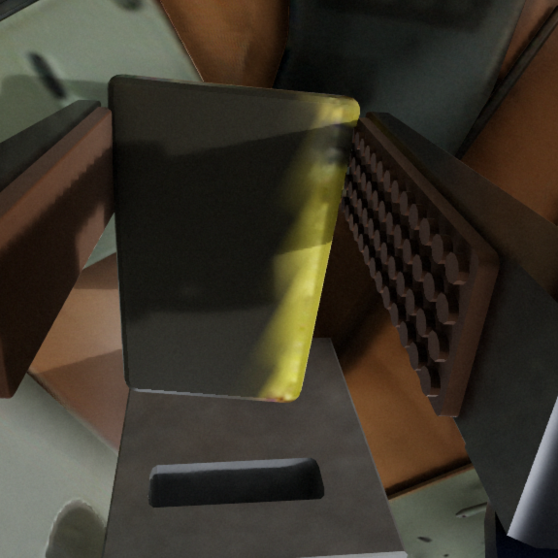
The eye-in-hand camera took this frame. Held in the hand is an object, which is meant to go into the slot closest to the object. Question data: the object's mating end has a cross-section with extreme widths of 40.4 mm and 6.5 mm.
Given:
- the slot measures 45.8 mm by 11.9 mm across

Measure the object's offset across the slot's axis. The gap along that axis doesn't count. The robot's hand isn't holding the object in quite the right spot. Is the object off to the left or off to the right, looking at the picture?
It's off to the left.
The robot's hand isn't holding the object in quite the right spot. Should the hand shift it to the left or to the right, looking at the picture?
It should shift it to the right.
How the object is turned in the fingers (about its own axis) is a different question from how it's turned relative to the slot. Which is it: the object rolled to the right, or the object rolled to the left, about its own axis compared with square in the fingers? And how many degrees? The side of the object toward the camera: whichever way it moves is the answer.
right, 0.3 degrees
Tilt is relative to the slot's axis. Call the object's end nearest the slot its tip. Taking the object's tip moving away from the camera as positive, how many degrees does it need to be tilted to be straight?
9.8°
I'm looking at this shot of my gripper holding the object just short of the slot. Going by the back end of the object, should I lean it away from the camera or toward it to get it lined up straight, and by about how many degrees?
Toward the camera, 9.8°
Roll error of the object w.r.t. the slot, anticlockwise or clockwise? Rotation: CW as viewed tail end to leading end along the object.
clockwise
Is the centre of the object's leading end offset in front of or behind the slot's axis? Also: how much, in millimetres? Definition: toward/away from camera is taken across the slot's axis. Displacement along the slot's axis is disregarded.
in front, 7.7 mm
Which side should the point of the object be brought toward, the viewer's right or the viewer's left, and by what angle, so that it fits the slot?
The viewer's right, 3.8°
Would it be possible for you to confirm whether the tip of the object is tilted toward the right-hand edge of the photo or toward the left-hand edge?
It is tilted toward the left-hand edge.
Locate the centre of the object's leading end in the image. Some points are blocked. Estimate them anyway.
(212, 391)
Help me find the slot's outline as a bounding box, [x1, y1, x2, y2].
[146, 457, 326, 508]
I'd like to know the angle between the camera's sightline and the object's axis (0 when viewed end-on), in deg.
54.2 degrees
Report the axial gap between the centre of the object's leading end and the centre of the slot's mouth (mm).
39.3 mm
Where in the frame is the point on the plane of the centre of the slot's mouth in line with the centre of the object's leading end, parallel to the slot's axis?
(213, 510)
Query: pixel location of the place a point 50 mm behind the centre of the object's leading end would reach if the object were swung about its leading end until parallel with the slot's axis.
(211, 181)
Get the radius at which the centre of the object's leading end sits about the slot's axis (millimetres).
9.6 mm
